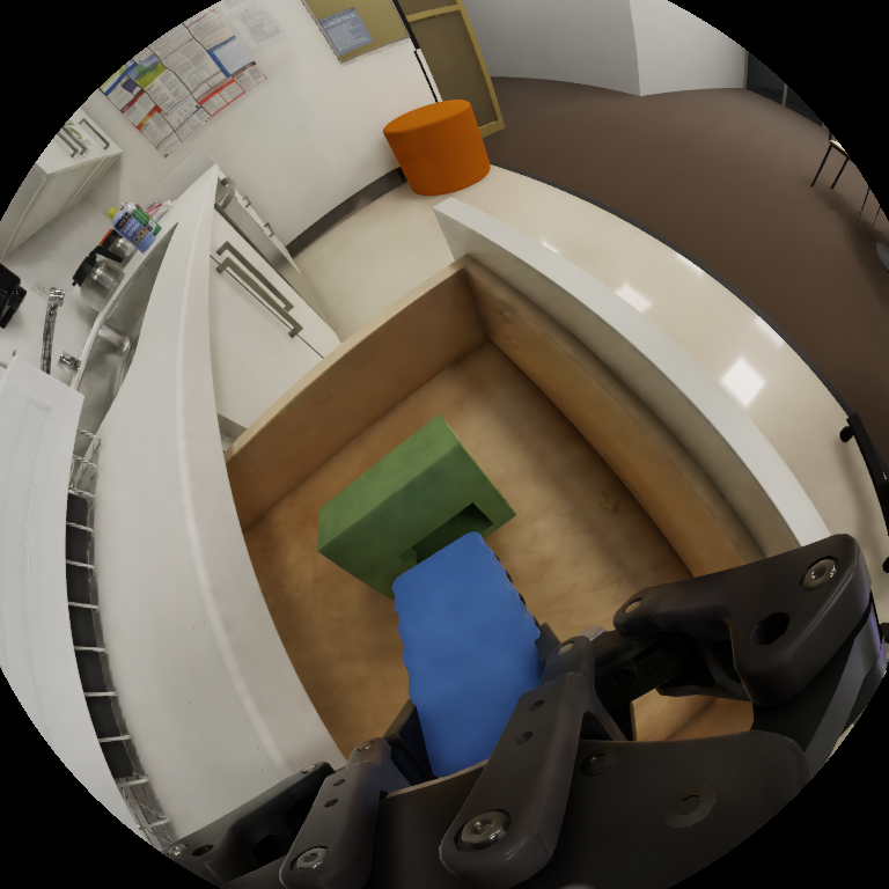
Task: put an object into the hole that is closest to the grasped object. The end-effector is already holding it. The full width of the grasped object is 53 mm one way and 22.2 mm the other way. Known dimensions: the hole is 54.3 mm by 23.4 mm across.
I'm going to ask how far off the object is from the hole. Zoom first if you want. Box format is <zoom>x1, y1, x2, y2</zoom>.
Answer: <zoom>160, 410, 590, 840</zoom>
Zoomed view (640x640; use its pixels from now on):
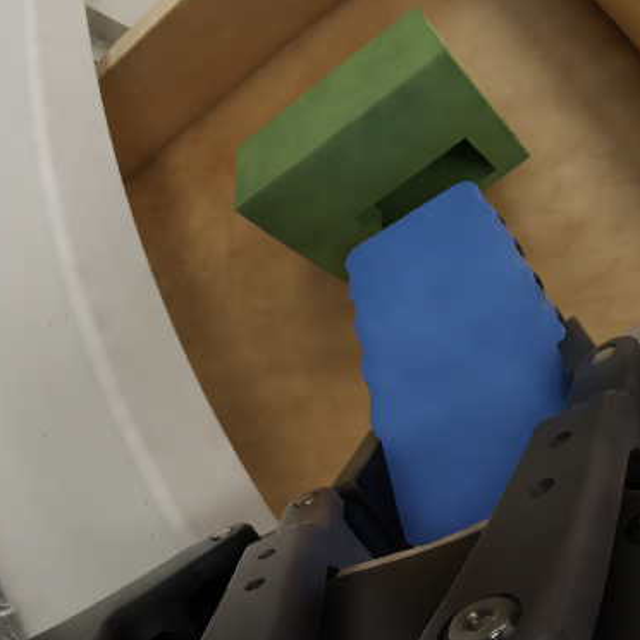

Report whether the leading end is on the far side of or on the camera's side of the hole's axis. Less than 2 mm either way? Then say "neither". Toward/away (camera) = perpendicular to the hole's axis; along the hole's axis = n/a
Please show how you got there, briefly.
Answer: Leading end at (422, 233), hole at (425, 194)
Gap along the axis ≈ 22.3 mm
Pushed straight in, it lands at (407, 192)
Its miss has a component of 8.4 px towards the camera
Scale that way ≈ 1.84 px/mm
Offset = 8.4 / 1.84 = 4.6 mm
=> camera's side

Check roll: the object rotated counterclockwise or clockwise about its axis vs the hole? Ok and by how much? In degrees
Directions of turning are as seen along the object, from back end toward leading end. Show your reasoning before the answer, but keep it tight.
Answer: Across its leading end, its midline runs from (367, 266) to (479, 198)
Matched to the hole, that would run from (371, 270) to (476, 194)
So it's rolled about 6° clockwise
=> clockwise, 6°

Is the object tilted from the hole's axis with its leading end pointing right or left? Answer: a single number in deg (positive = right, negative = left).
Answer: 1

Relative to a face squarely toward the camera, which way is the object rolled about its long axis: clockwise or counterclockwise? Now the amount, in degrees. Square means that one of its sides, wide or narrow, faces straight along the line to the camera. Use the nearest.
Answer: counterclockwise, 17°

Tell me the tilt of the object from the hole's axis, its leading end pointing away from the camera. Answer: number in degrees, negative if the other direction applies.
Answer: 10

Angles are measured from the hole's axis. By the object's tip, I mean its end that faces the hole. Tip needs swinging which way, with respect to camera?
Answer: Toward the camera.

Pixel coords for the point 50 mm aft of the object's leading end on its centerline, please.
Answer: (460, 339)

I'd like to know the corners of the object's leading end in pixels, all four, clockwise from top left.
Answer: (349, 248), (464, 177), (493, 217), (384, 283)

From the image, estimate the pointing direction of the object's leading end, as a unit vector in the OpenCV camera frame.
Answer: [-0.21, -0.29, 0.93]

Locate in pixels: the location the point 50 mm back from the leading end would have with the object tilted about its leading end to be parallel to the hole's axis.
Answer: (469, 352)

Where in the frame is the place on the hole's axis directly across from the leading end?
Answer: (442, 235)

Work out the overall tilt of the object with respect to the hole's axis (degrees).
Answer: 10°
